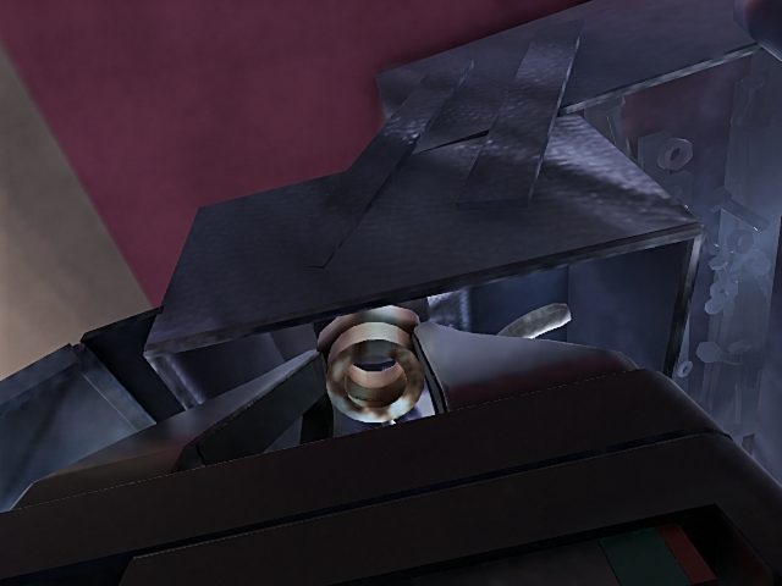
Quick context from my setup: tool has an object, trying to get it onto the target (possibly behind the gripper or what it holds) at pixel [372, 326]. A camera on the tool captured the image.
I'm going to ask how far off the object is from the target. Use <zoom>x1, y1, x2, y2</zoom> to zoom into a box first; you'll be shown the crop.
<zoom>240, 220, 480, 460</zoom>
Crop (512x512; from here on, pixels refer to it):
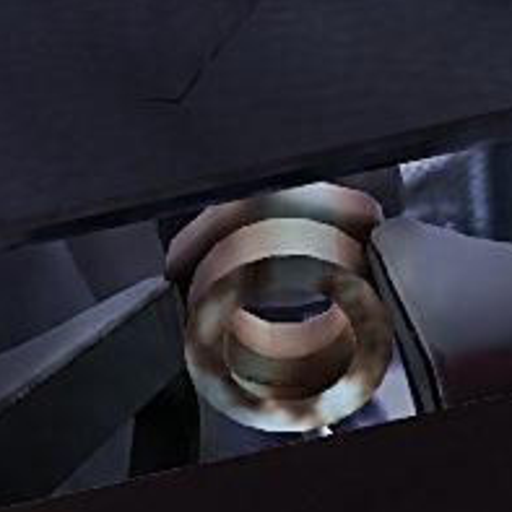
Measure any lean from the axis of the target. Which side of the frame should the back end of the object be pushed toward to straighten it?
Right
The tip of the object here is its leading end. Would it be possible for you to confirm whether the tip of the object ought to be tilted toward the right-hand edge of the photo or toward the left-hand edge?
It ought to be tilted toward the left-hand edge.
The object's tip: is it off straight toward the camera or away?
Away, by 15°.
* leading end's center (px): [286, 269]
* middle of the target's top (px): [282, 227]
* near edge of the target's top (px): [271, 128]
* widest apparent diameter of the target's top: 244 px
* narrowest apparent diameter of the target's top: 181 px
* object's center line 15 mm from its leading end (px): [288, 341]
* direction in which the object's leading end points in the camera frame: [-0.05, -0.40, 0.91]
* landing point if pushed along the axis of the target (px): [281, 229]
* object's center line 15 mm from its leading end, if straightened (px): [297, 367]
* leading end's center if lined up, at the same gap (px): [286, 267]
